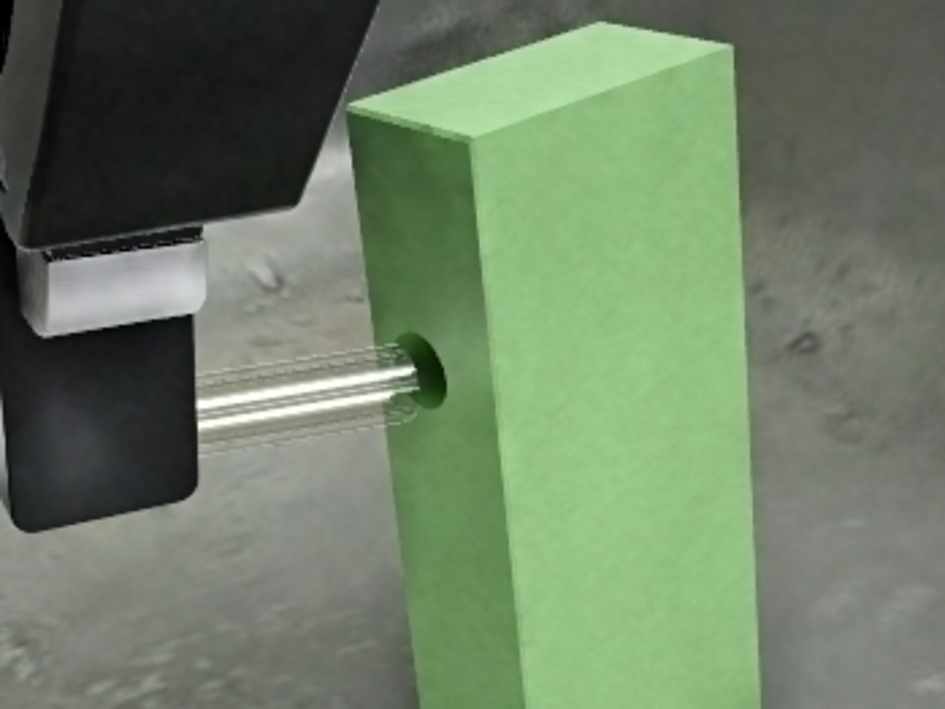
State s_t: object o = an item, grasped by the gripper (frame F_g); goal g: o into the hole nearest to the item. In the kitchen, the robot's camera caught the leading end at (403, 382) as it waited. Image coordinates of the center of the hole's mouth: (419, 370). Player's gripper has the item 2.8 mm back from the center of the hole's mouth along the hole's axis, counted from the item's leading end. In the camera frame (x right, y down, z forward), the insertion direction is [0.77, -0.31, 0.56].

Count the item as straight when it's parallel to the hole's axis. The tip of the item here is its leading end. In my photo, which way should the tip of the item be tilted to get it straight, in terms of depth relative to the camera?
Away from the camera
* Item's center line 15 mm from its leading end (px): (291, 400)
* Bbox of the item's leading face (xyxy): [387, 343, 420, 421]
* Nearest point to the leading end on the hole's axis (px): (402, 378)
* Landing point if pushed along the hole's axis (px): (421, 374)
